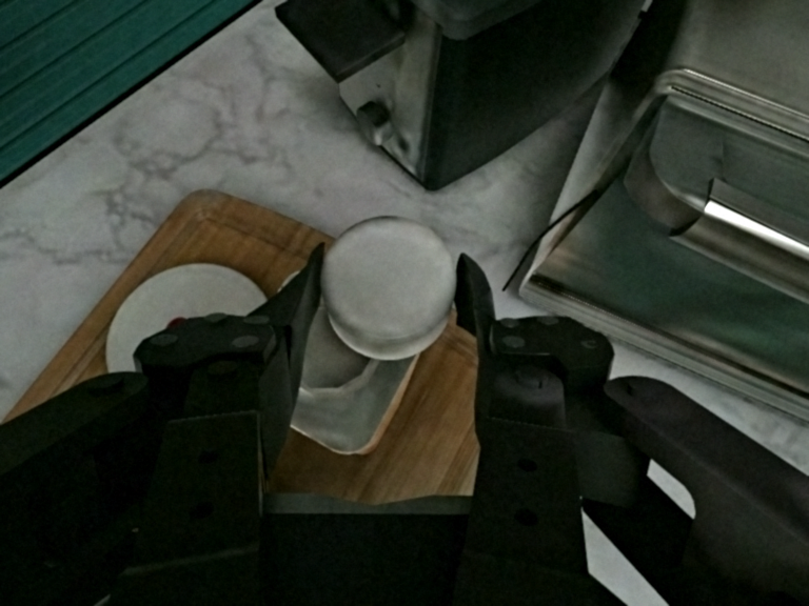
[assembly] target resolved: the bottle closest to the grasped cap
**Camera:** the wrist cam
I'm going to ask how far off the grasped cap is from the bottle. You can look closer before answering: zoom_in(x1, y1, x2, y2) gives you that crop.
zoom_in(180, 60, 560, 440)
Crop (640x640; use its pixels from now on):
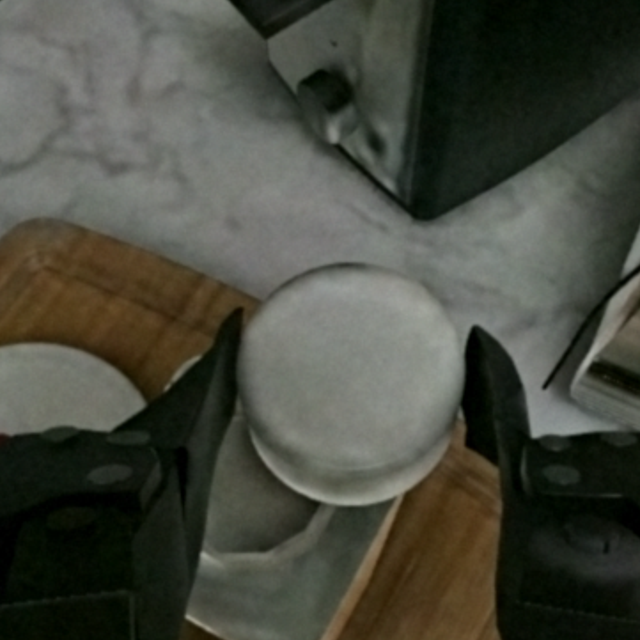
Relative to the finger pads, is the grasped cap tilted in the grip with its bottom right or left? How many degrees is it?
0 degrees
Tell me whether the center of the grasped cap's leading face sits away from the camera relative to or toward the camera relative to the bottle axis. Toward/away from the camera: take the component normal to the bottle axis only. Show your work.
Bottom at (352, 403), bottle at (245, 470)
Gap along the axis ≈ 3.9 mm
Pushed straight on, it lands at (352, 409)
Its miss has a component of 43.7 px away from the camera
Scale that way ≈ 4.73 px/mm
Offset = 43.7 / 4.73 = 9.2 mm
=> away
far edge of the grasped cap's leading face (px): (335, 308)
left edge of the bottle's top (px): (151, 484)
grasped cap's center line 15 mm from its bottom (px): (352, 377)
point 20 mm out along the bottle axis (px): (234, 443)
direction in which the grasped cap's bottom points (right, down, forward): [-0.03, 0.31, 0.95]
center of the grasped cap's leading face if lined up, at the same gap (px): (243, 465)
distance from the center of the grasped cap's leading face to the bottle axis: 24.9 mm
